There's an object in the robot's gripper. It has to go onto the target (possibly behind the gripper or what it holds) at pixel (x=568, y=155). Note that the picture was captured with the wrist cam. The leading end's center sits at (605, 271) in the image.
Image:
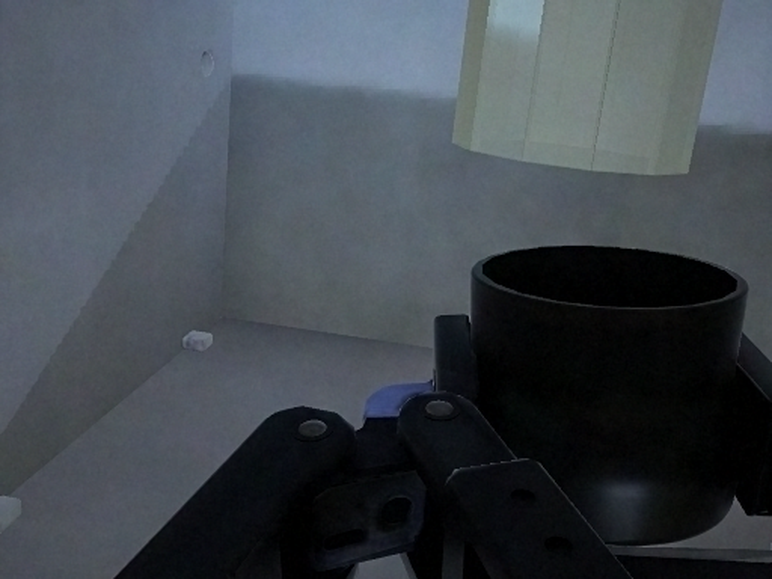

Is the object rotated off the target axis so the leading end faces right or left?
left
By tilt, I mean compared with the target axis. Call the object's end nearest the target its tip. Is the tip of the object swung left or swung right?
It's swung left.
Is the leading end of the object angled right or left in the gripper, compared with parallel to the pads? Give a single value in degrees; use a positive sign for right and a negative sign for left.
0
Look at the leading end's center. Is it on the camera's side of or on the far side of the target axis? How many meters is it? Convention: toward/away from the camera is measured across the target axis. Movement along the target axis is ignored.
Can't tell exactly from this view: probably between 0.0160 m to the camera's side and 0.0050 m to the camera's side. I'd look again from closer, or from another side.
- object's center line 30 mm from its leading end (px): (594, 428)
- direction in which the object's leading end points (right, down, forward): [-0.01, -0.96, -0.27]
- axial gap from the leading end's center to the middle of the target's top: 0.0186 m
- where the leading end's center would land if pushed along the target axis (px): (624, 165)
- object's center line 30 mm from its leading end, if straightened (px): (577, 426)
